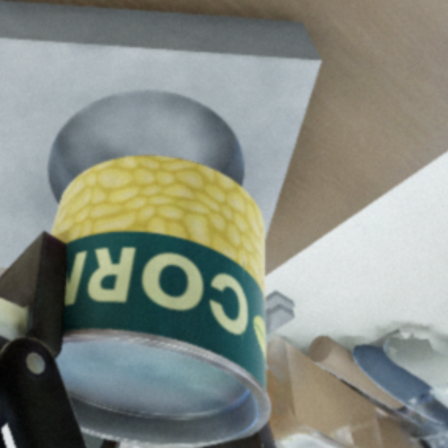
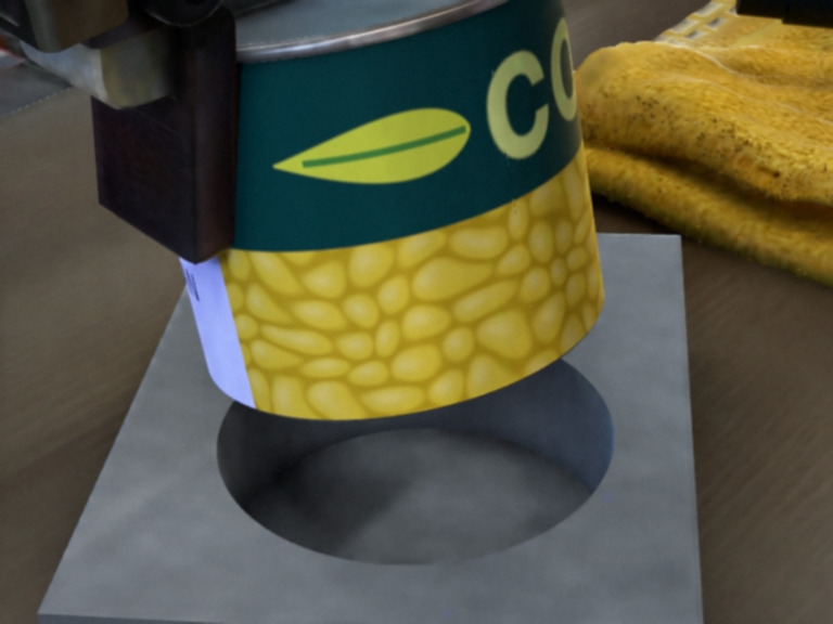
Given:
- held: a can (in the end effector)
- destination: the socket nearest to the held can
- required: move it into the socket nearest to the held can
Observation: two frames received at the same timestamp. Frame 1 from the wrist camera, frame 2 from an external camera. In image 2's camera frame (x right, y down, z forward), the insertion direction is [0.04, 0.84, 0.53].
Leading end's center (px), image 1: [159, 228]
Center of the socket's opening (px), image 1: [145, 177]
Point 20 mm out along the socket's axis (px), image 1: [145, 215]
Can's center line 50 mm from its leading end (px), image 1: [137, 379]
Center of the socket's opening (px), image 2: [414, 432]
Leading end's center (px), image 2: [404, 322]
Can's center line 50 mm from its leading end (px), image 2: [344, 18]
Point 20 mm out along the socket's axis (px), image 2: [410, 334]
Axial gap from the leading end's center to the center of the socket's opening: 25 mm
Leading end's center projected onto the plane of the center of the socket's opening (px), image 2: [411, 448]
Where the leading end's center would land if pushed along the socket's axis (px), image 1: [158, 178]

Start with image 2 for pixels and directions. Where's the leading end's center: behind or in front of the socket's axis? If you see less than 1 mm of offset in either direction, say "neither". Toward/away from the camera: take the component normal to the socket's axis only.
In front

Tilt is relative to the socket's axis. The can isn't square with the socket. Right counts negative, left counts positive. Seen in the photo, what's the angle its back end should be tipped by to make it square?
-8°

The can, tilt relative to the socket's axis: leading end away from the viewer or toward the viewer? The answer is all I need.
Toward

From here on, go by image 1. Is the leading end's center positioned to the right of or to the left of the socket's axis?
Right

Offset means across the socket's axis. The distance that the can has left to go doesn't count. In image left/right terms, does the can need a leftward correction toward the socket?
Yes

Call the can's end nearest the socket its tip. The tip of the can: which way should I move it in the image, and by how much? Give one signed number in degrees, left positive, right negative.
7°

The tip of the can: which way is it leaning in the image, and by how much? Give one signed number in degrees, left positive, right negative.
-7°
